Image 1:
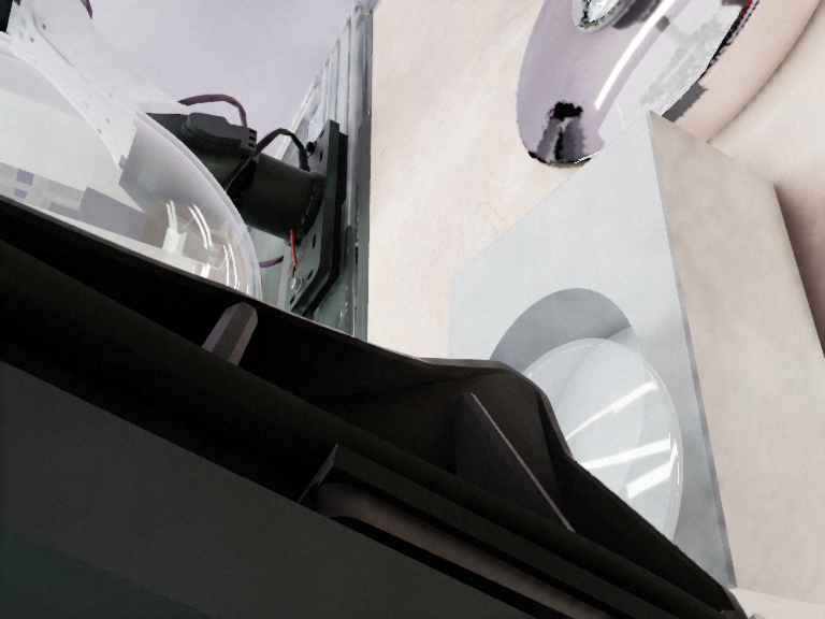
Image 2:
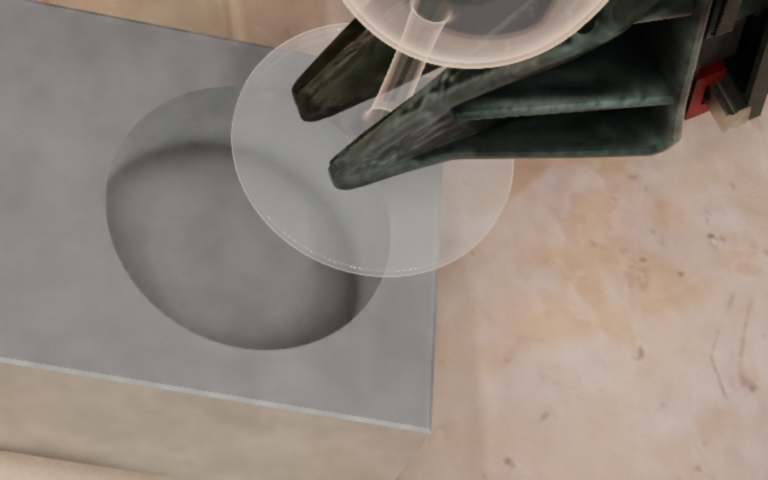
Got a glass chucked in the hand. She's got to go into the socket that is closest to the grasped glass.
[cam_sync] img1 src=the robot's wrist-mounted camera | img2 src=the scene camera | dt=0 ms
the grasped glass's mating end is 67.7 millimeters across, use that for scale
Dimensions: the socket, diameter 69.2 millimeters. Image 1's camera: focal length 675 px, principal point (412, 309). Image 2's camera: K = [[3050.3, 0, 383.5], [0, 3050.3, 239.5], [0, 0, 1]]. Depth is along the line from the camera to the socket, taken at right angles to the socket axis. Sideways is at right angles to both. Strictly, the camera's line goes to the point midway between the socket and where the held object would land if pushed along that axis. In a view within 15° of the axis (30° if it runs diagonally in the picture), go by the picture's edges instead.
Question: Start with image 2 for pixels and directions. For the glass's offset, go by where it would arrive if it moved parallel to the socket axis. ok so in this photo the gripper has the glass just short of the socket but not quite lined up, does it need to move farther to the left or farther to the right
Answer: farther to the left

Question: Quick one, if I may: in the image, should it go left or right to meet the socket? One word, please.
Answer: left

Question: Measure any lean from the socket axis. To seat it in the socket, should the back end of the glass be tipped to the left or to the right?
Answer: right

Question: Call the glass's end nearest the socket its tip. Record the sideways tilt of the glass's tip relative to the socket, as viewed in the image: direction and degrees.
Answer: Right, 5°

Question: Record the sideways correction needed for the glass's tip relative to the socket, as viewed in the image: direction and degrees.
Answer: Left, 5°

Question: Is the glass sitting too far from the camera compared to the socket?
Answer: Yes

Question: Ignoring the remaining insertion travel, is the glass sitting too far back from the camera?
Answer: Yes.

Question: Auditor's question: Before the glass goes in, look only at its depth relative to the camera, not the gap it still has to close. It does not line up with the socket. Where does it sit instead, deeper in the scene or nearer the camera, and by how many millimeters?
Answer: Deeper in the scene, 25.8 mm
